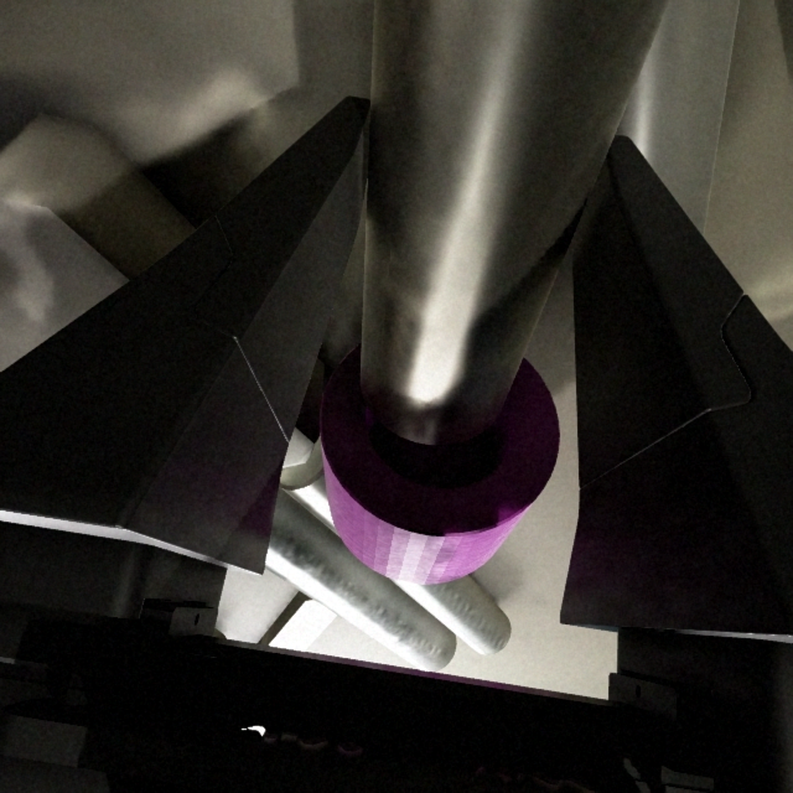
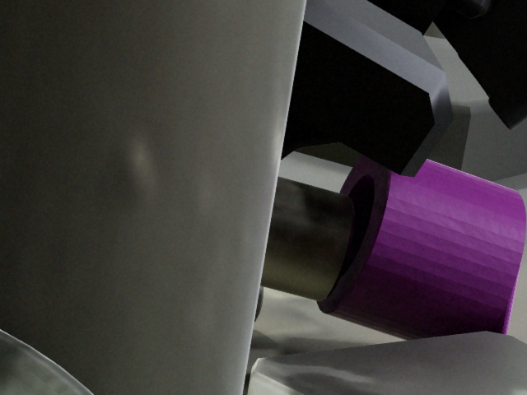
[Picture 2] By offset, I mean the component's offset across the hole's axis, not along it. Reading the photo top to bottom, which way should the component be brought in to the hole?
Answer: Toward the top
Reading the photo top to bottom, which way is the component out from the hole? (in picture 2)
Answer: Toward the bottom
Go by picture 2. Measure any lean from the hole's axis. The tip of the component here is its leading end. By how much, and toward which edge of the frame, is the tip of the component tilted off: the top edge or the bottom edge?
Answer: 4° toward the top edge
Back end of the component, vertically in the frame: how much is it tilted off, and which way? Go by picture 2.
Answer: 4°, down
